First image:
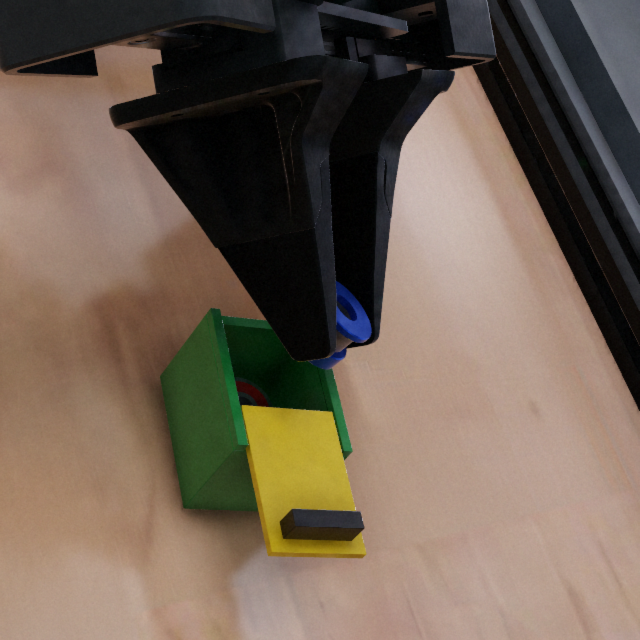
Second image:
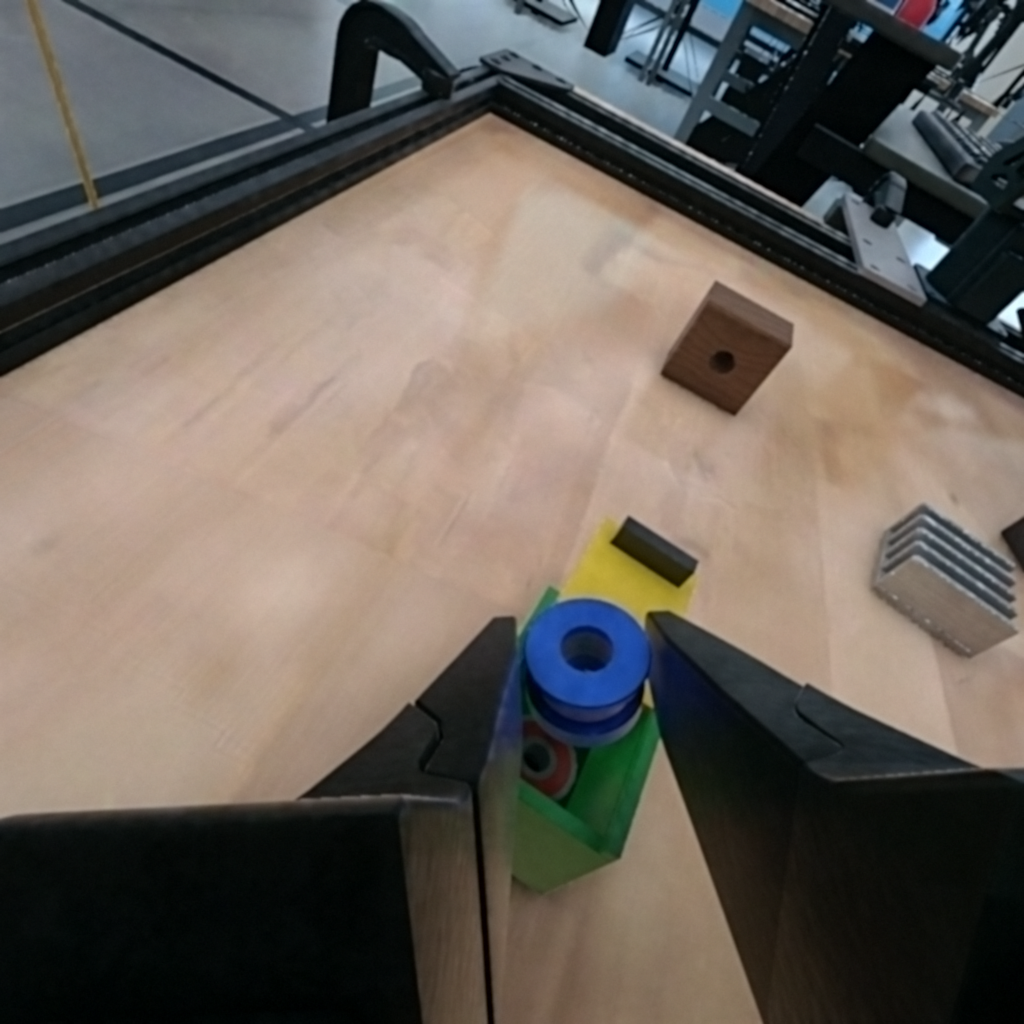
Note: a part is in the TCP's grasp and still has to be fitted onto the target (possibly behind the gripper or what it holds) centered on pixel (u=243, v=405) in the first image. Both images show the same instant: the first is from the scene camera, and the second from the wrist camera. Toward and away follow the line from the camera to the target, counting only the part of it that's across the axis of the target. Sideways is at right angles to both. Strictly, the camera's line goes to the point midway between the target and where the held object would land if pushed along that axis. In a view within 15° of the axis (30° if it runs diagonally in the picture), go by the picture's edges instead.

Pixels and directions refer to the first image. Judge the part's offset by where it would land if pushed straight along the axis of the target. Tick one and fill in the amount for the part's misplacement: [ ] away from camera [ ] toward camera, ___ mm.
Away from camera, 3.8 mm

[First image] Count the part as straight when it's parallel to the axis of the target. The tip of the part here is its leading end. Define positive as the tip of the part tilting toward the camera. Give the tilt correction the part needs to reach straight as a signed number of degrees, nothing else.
-21

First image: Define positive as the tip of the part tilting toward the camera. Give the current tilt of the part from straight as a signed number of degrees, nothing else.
21

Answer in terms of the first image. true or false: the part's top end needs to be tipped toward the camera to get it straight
true

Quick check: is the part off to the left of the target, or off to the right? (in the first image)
It's off to the right.

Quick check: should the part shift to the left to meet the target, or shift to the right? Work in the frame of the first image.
It should shift to the left.

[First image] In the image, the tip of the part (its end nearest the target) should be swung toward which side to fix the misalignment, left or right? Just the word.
right
